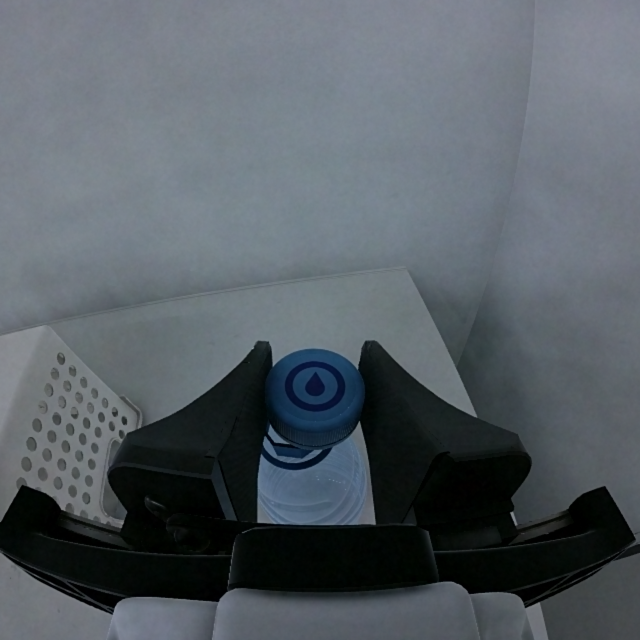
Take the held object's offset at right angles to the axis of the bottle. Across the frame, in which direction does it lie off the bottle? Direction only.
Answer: right
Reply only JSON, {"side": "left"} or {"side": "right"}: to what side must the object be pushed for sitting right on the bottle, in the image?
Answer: {"side": "left"}
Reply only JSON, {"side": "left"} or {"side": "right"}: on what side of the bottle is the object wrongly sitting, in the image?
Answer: {"side": "right"}
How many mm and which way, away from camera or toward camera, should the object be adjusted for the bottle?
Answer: 5.2 mm away from the camera.
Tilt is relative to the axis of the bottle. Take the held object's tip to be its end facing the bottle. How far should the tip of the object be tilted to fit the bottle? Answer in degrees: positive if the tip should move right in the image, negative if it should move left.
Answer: +6°
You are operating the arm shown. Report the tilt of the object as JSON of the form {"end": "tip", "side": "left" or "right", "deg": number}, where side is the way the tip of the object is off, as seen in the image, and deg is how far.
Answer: {"end": "tip", "side": "left", "deg": 6}
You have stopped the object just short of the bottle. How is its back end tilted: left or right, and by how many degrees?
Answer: Right, 6°
